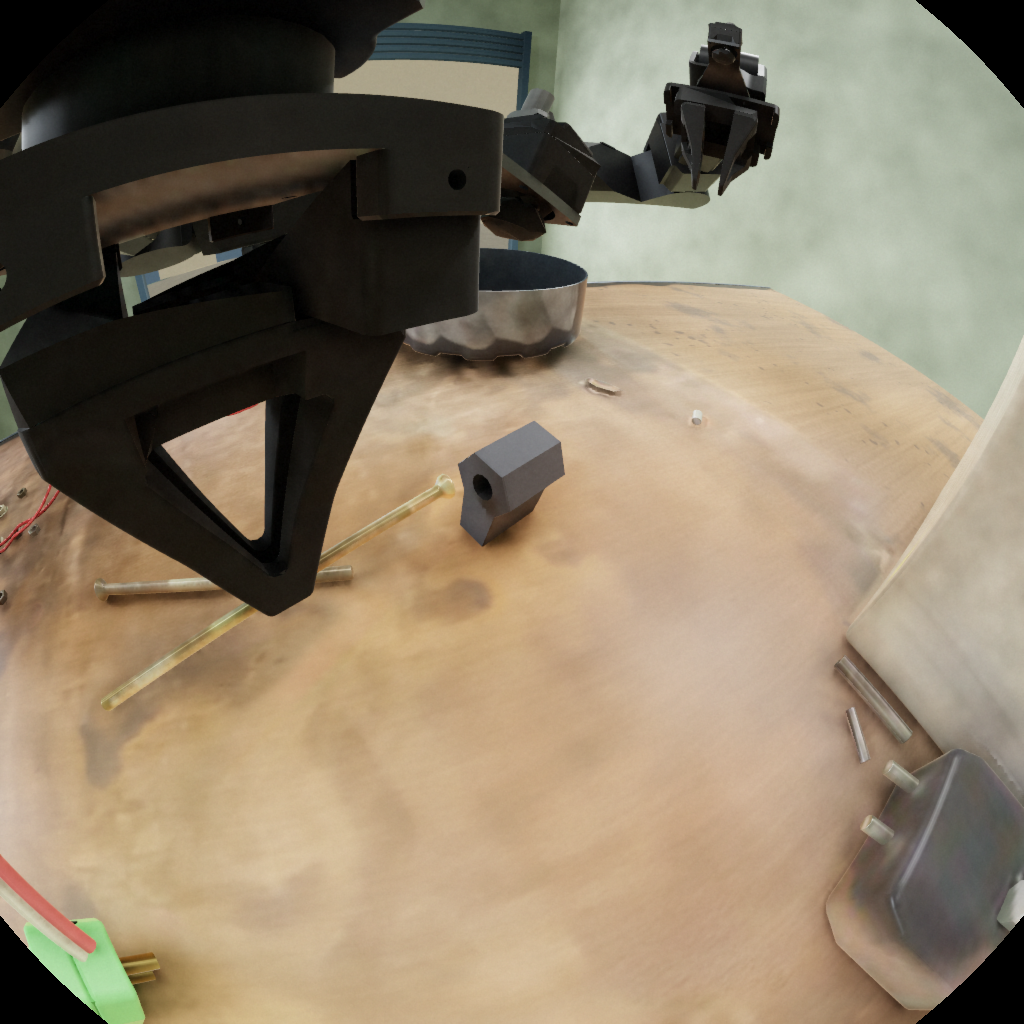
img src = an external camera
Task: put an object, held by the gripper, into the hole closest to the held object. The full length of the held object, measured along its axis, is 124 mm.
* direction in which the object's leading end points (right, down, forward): [0.71, -0.48, 0.51]
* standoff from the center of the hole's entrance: 9 mm
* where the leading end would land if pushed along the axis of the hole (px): [470, 472]
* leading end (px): [448, 485]
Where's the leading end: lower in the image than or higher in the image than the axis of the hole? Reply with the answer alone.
higher
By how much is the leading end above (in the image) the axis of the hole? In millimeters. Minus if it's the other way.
+6
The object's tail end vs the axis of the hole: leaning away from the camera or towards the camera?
away
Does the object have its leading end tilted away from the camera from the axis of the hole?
no
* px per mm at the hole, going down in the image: 3.1
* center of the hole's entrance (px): [482, 487]
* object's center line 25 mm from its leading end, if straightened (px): [383, 523]
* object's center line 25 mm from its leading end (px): [382, 524]
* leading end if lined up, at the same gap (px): [460, 500]
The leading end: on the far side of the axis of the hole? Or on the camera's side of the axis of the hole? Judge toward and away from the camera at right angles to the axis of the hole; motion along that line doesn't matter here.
far side
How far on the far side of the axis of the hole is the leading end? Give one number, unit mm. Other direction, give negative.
+1
